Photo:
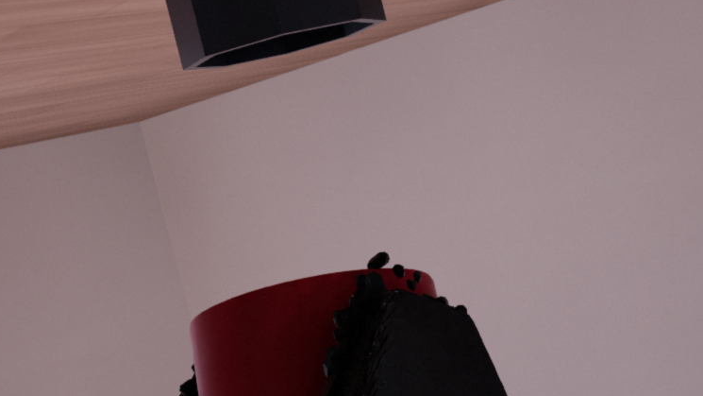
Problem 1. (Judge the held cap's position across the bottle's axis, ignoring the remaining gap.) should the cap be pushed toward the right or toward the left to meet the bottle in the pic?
toward the right
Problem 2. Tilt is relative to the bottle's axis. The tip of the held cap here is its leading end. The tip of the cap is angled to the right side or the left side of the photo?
It is angled to the right side.
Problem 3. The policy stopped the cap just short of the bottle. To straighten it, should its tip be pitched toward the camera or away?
Its tip should be pitched toward the camera.
